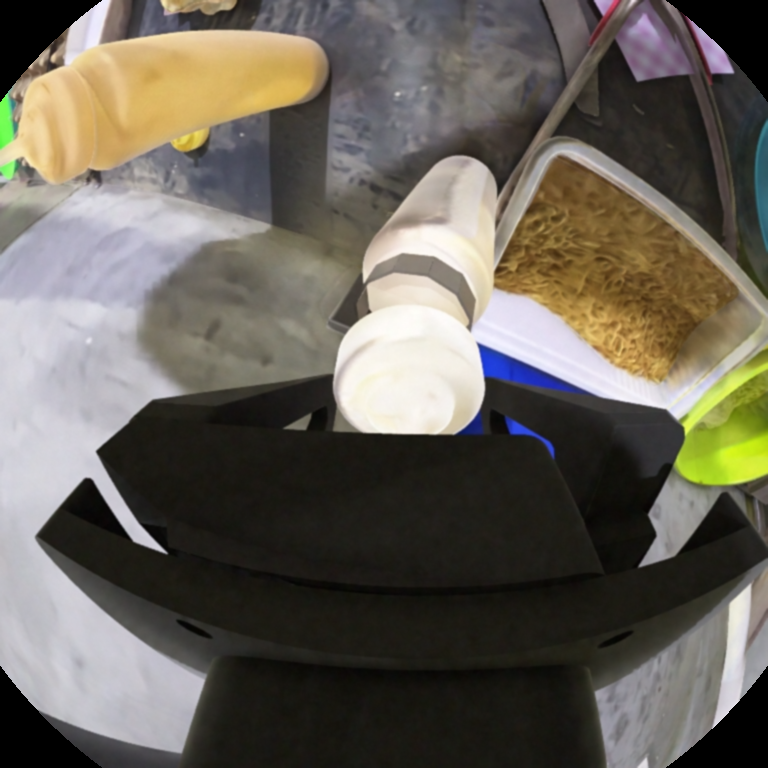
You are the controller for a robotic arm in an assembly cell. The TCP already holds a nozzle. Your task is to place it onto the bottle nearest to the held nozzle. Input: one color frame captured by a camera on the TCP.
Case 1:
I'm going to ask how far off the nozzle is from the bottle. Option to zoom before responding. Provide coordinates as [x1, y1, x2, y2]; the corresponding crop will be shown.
[300, 190, 560, 450]
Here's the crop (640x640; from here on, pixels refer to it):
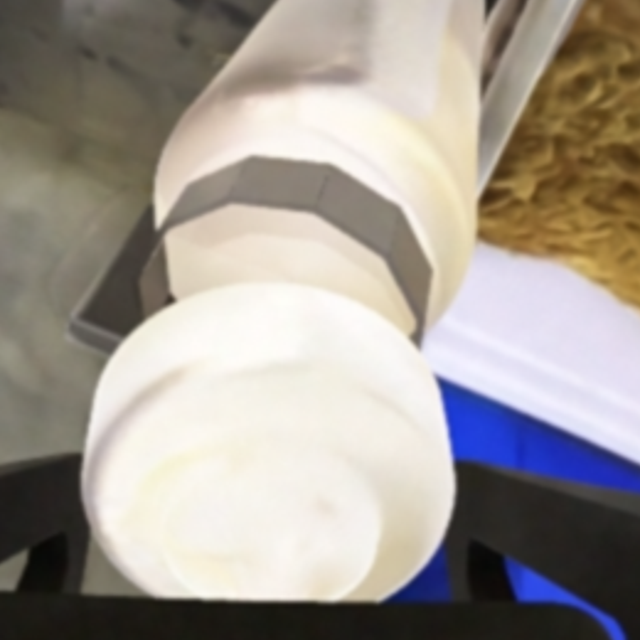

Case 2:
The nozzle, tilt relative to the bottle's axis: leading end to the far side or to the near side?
far side
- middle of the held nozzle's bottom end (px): [269, 435]
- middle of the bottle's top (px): [273, 328]
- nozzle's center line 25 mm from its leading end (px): [269, 567]
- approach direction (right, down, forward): [0.29, -0.75, 0.59]
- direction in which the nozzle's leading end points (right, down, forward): [0.05, -0.73, 0.68]

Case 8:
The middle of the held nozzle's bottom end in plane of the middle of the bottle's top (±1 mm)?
no
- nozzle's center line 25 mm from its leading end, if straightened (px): [223, 569]
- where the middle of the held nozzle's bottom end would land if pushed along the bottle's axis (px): [297, 353]
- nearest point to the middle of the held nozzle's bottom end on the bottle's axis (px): [242, 408]
